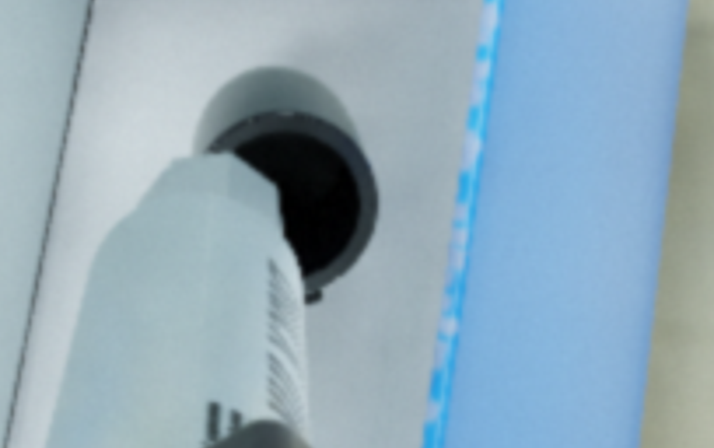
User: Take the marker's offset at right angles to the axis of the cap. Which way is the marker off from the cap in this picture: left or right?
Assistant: left
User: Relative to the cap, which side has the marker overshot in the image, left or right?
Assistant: Left
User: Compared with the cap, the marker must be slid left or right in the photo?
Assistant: Right
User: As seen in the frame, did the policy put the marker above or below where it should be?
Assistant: Above
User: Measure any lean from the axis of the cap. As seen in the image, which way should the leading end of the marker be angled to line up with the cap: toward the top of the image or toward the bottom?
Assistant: bottom
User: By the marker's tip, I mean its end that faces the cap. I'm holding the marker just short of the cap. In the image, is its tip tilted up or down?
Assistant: Up
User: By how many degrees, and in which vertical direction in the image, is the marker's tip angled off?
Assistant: 2° up
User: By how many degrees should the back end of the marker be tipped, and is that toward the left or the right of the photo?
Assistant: 2°, toward the right.
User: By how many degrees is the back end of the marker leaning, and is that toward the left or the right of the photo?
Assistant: 2°, toward the left.
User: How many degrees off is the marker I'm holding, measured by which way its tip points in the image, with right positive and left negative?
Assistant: 2°
